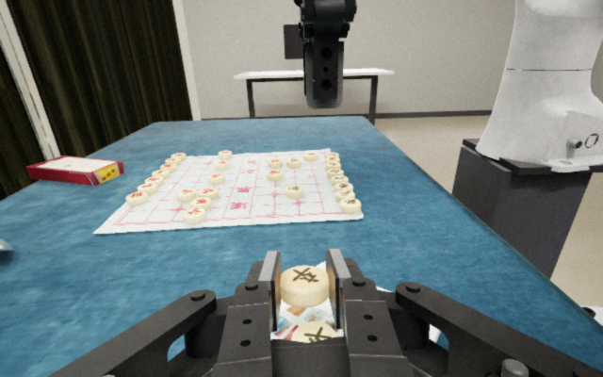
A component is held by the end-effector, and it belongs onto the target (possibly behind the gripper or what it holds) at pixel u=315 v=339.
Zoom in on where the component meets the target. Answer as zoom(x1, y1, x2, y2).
zoom(250, 227, 400, 377)
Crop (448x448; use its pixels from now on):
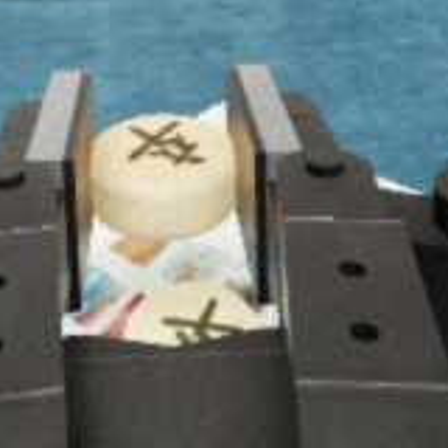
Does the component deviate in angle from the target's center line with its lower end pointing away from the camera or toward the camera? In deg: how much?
Toward, 11°
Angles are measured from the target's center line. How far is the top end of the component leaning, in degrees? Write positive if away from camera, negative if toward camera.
+11°
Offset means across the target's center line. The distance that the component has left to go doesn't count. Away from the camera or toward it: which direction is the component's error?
Away from the camera.
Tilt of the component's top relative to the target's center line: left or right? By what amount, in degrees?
Left, 1°
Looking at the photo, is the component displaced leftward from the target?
Yes
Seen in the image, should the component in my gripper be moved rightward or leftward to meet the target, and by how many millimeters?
Rightward, 5 mm
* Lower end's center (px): [164, 200]
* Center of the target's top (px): [194, 336]
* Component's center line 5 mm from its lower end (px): [163, 173]
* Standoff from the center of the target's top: 26 mm
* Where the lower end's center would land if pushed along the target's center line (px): [166, 311]
